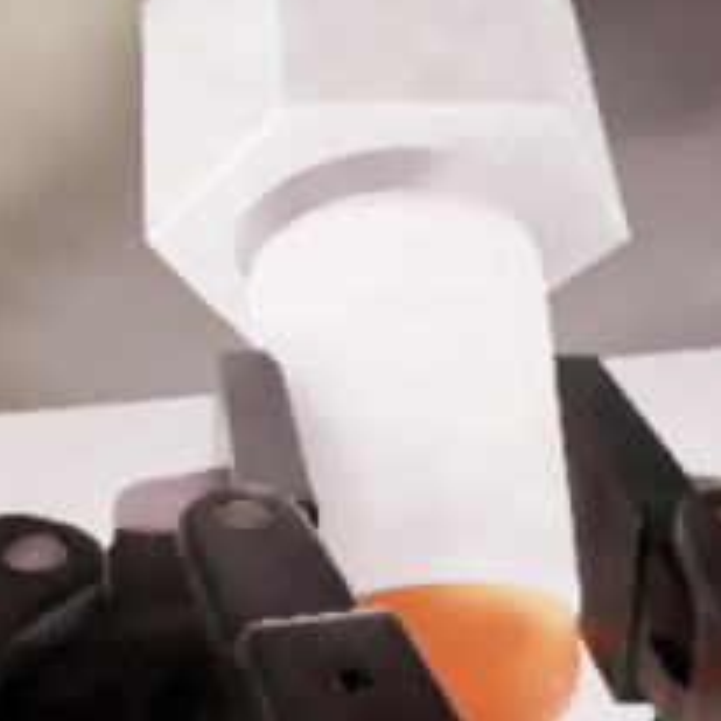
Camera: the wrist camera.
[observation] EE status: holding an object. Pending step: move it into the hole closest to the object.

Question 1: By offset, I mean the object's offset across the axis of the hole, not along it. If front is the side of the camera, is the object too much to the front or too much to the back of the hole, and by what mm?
Too much to the front, 7.0 mm.

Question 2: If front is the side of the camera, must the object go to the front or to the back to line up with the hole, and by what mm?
To the back, 7.0 mm.
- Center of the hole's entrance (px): (388, 242)
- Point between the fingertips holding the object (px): (399, 430)
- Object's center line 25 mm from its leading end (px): (413, 449)
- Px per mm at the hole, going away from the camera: 4.3

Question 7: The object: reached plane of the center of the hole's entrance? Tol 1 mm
No
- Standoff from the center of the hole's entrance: 7.4 mm
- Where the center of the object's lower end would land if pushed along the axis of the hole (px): (383, 211)
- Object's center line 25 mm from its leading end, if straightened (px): (414, 447)
